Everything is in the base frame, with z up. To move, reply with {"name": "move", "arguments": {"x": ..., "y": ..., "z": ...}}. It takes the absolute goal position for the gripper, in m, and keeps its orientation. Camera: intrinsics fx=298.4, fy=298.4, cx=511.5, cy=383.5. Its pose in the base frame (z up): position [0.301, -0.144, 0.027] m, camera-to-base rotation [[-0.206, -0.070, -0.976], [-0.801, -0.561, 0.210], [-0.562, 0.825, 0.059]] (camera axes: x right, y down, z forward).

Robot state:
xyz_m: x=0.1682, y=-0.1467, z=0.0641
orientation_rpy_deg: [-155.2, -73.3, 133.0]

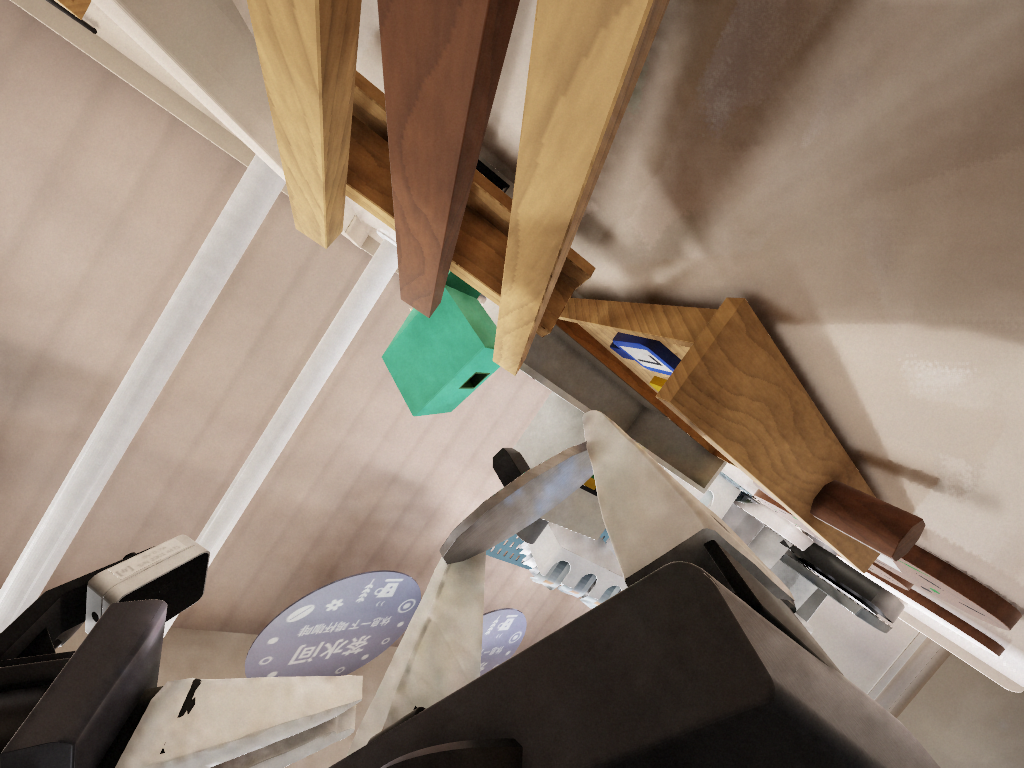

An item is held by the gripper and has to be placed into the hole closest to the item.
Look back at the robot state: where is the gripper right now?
x=0.1682, y=-0.1467, z=0.0641
